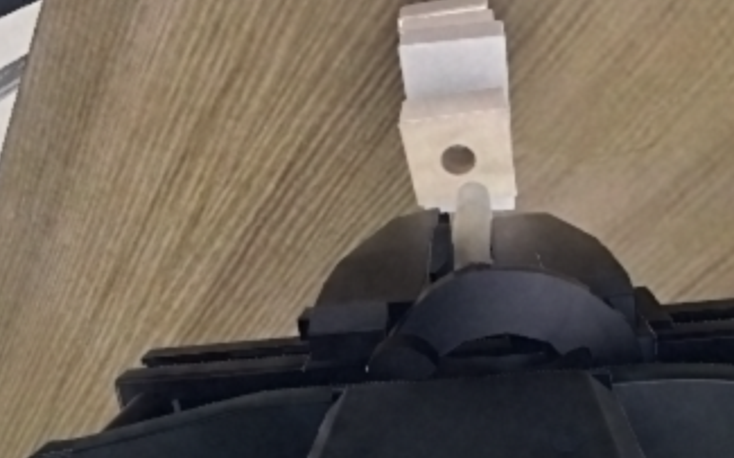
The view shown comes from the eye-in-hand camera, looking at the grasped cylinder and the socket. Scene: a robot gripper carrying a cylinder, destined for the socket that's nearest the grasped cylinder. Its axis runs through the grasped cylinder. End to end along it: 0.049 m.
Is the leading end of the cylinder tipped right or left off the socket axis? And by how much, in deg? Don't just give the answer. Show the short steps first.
Leading end at [472, 197]
30 mm back along its center line: [474, 242]
If it were straight, that would be at [474, 275]
The difference has a component of 0.1 px right
At about 4.73 px/mm, that's 0.1 / 4.73 = 0.0 mm
Its back end leans asin(0.0 / 30) = 0° that way
So: 0°
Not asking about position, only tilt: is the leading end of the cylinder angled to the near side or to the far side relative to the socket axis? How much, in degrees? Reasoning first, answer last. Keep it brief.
If it were straight, the cylinder would be seen about 34° from end-on
It's seen about 18° from end-on
Its back end leans 34 - 18 = 16° to the near side, so its leading end points to the far side
So: 16° to the far side
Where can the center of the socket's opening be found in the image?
[458, 160]
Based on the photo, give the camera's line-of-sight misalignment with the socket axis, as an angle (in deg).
30
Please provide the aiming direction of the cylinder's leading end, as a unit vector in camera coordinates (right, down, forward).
[0.10, -0.27, 0.96]
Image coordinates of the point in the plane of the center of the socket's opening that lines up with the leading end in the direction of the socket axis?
[471, 161]
